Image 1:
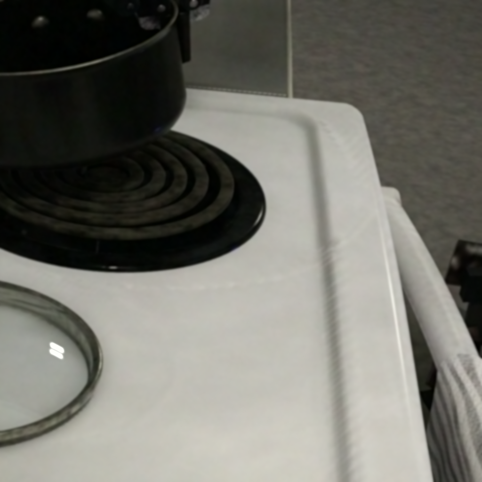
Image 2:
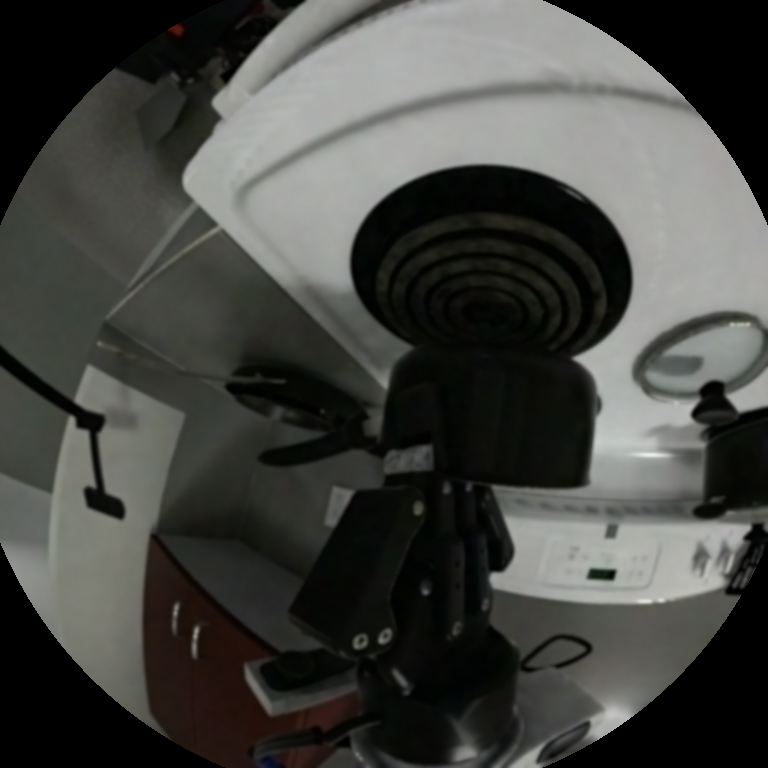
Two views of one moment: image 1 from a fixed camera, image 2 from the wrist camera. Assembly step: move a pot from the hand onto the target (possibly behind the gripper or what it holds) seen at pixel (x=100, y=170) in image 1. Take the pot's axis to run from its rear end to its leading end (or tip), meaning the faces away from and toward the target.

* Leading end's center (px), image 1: (74,127)
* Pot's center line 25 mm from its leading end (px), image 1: (66,88)
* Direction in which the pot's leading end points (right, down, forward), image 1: [0.13, 0.88, 0.45]
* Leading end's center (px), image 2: (495,369)
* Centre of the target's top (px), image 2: (488,318)
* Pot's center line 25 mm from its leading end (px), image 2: (491,407)
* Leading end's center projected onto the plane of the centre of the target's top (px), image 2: (497,333)
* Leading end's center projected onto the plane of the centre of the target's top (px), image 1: (71,171)
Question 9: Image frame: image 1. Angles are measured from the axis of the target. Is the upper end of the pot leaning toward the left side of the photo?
Yes
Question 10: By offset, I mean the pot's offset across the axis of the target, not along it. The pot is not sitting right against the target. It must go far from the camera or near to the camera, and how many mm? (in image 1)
Far from the camera, by 3.9 mm.
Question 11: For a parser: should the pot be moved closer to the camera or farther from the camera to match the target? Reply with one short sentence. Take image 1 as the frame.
It should be moved farther from the camera.
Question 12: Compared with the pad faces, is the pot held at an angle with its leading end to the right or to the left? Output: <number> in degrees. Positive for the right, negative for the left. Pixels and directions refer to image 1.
2
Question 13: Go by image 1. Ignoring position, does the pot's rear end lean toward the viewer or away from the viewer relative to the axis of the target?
Away
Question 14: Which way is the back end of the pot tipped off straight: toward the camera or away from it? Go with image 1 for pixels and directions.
The back end is tipped away from the camera.
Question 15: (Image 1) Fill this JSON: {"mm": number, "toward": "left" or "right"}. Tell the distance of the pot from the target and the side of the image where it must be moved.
{"mm": 17.1, "toward": "right"}
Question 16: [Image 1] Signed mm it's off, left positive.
17.1 mm
